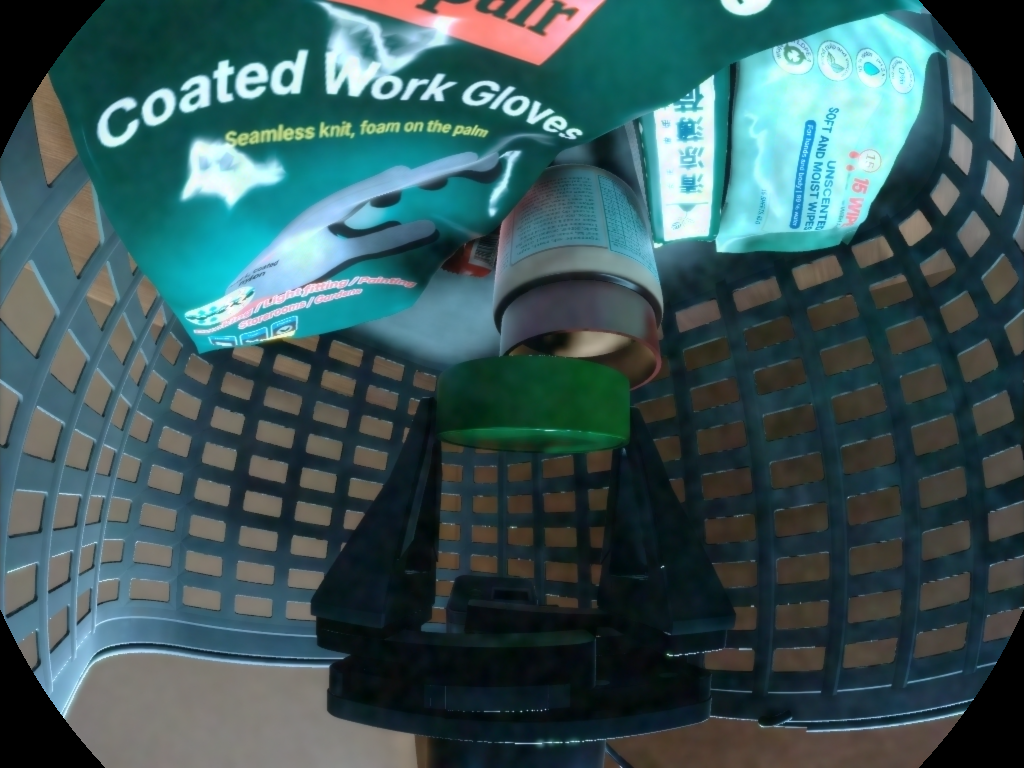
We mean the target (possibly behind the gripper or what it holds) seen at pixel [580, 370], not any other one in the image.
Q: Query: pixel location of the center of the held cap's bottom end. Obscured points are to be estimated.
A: (533, 386)
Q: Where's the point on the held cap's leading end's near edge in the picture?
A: (526, 354)
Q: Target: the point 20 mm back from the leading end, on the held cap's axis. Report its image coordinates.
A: (532, 443)
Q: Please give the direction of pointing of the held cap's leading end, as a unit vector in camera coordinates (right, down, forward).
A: [0.04, -0.96, 0.27]
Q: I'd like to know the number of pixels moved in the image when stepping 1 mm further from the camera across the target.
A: 1.2
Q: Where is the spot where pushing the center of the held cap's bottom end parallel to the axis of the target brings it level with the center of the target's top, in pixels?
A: (534, 369)
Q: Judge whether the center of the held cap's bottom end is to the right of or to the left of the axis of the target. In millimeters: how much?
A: left, 17 mm
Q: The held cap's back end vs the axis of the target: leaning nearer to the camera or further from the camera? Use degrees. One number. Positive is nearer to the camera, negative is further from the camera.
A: -7.3
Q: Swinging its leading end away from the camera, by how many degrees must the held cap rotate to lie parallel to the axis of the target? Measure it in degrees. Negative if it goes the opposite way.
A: 7.3
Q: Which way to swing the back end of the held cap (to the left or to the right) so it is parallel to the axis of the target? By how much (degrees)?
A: right, 0.6°
